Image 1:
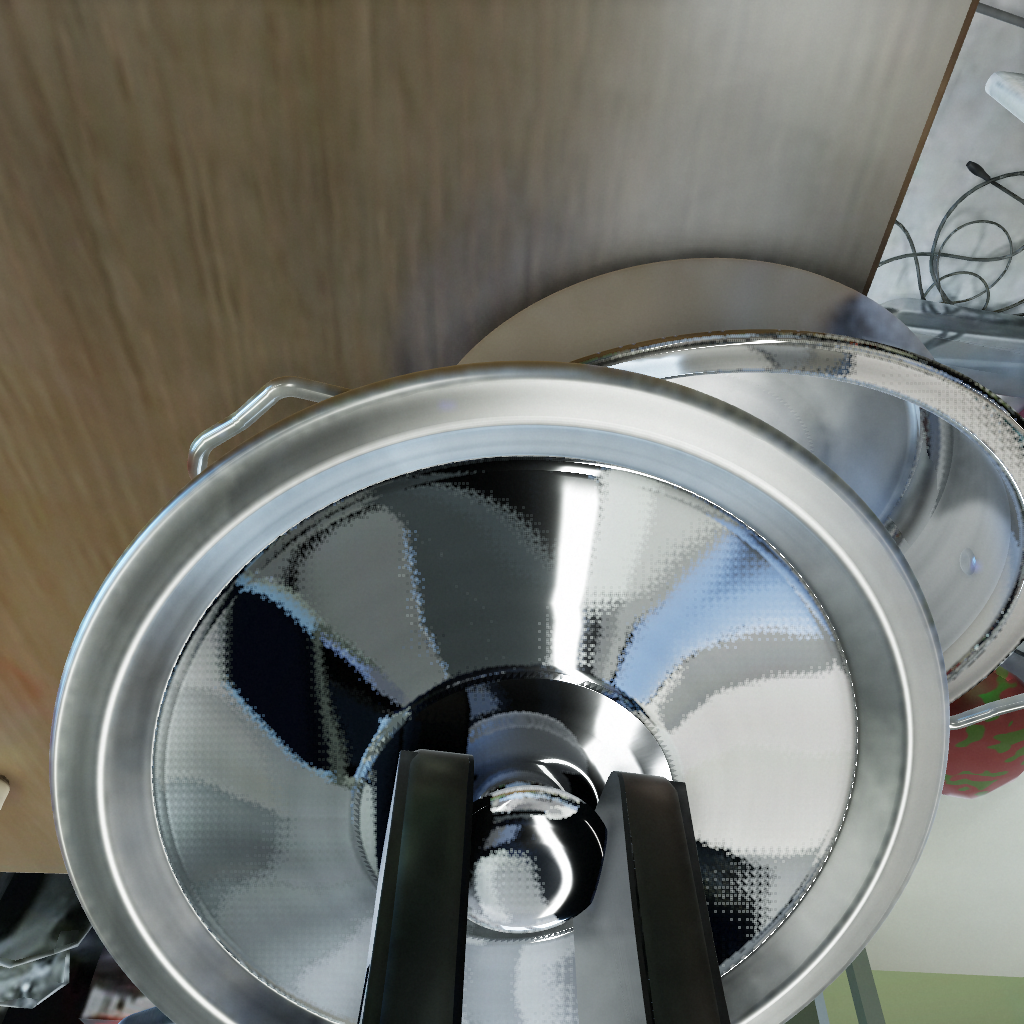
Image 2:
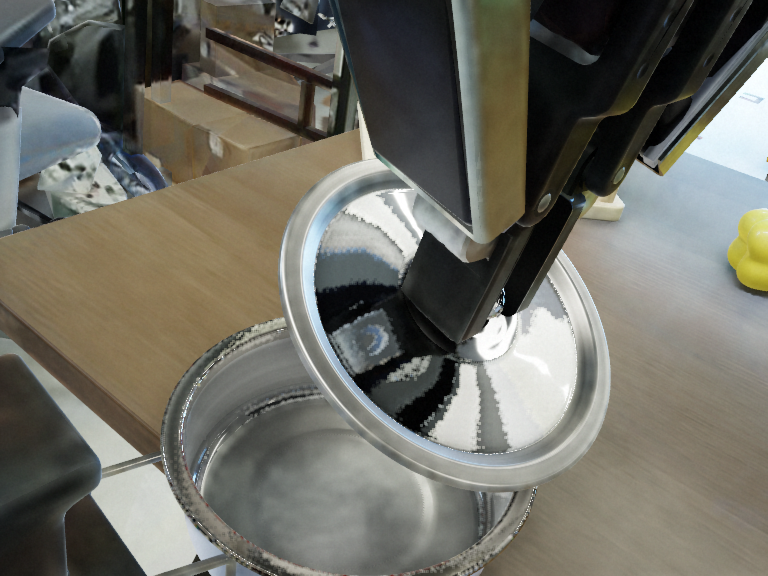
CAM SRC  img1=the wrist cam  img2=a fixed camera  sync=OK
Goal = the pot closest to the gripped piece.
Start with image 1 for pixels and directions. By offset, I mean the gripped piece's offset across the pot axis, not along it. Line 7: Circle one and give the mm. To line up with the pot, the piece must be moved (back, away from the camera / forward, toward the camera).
Back, away from the camera, 11.7 mm
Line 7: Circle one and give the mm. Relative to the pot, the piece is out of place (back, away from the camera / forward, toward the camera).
Forward, toward the camera, 11.7 mm
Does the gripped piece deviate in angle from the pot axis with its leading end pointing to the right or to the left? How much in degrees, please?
Left, 9°
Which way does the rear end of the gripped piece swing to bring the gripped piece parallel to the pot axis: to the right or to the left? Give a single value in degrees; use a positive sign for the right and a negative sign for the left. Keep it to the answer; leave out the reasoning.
-9
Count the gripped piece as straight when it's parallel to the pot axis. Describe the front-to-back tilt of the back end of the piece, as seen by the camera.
Leaning toward the camera
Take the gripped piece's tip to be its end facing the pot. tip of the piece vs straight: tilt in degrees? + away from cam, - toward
+25°
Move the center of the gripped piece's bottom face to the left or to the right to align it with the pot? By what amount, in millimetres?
Right, 24.3 mm
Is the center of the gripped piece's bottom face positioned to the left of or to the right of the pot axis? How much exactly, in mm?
Left, 24.3 mm
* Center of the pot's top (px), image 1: (692, 627)
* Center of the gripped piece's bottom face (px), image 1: (516, 791)
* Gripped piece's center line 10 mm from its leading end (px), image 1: (524, 855)
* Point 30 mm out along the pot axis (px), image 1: (727, 828)
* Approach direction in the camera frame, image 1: [0.02, -0.71, 0.70]
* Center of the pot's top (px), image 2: (355, 422)
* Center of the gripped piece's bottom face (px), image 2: (453, 308)
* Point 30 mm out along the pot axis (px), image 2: (371, 334)
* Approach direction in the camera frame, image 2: [-0.15, 0.82, 0.55]
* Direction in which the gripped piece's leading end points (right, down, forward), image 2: [-0.43, 0.51, 0.74]
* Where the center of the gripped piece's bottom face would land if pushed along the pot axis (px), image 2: (432, 391)
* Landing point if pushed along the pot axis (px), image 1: (518, 589)
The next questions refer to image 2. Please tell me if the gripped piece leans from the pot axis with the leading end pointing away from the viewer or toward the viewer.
Away
